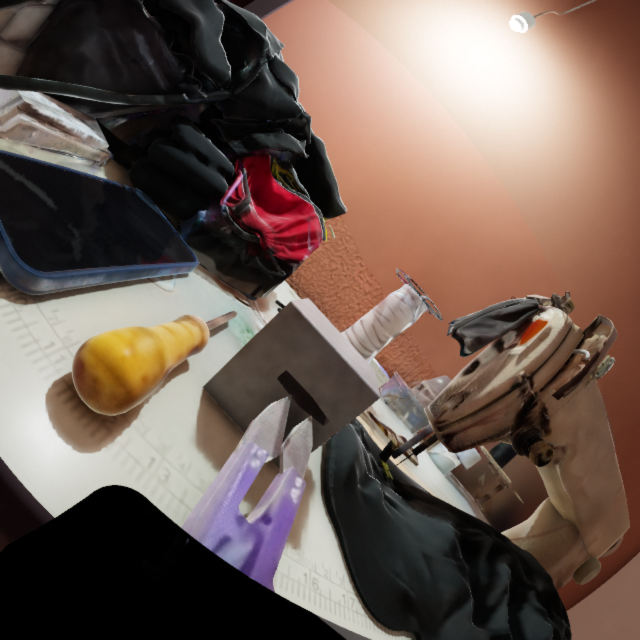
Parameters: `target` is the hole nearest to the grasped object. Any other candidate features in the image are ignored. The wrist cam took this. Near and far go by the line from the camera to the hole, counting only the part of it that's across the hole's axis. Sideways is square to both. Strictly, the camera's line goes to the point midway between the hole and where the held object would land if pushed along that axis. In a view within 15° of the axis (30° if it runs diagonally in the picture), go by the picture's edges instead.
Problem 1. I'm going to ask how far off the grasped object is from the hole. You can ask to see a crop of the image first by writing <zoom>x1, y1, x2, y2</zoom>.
<zoom>140, 340, 440, 640</zoom>
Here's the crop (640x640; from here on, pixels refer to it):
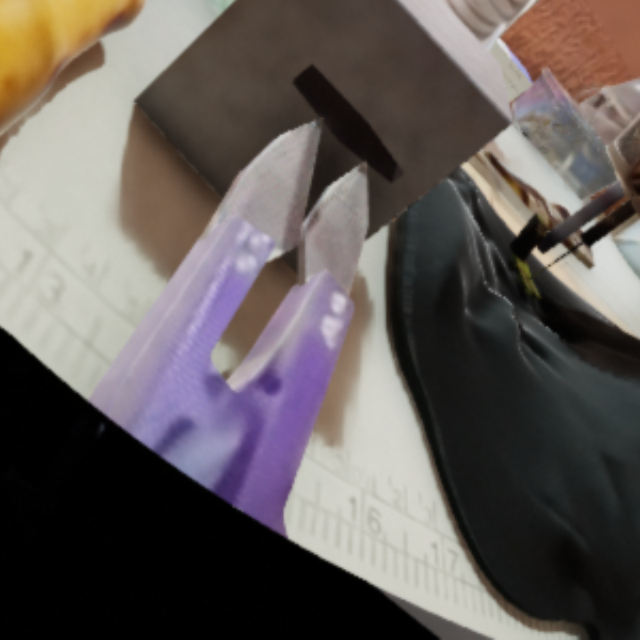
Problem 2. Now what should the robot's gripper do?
Swing the grasped object's back end 14.1° closer to the camera, pivoting on its leading end. Then slide it straight in.
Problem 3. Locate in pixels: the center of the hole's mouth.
[349, 127]
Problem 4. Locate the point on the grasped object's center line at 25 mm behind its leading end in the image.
[303, 218]
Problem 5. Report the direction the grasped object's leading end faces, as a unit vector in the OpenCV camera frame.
[0.21, -0.30, 0.93]
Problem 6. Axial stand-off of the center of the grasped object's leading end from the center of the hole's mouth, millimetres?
9.0 mm
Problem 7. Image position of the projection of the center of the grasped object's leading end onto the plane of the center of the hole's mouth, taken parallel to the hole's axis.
[349, 126]
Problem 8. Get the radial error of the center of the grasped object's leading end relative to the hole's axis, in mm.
0.3
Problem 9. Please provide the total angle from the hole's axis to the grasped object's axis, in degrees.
14.1
